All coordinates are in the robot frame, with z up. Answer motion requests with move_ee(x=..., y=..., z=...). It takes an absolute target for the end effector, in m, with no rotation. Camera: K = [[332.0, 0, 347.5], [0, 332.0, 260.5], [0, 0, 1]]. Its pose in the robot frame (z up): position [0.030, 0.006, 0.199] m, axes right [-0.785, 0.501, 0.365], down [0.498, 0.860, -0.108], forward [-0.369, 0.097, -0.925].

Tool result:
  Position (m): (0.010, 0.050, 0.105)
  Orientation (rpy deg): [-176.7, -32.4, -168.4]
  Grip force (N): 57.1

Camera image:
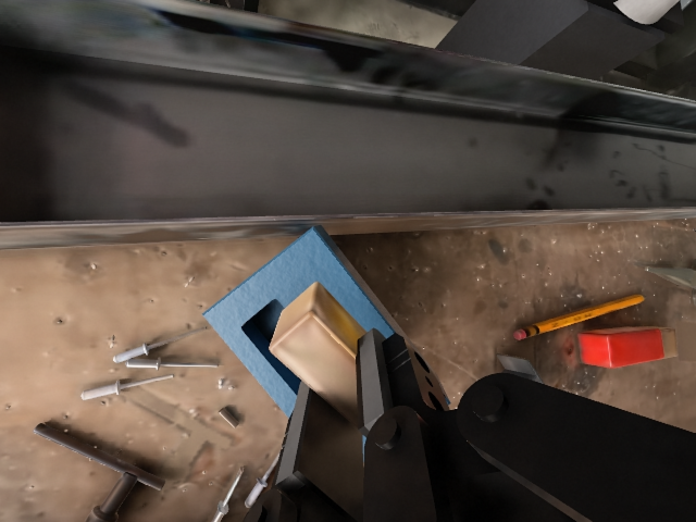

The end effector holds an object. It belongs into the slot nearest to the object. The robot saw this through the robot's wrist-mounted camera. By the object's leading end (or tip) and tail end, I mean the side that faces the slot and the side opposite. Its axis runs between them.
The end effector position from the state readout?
(0.010, 0.050, 0.105)
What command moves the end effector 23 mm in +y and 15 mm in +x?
move_ee(x=0.025, y=0.073, z=0.105)
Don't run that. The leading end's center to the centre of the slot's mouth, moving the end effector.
move_ee(x=0.024, y=0.054, z=0.067)
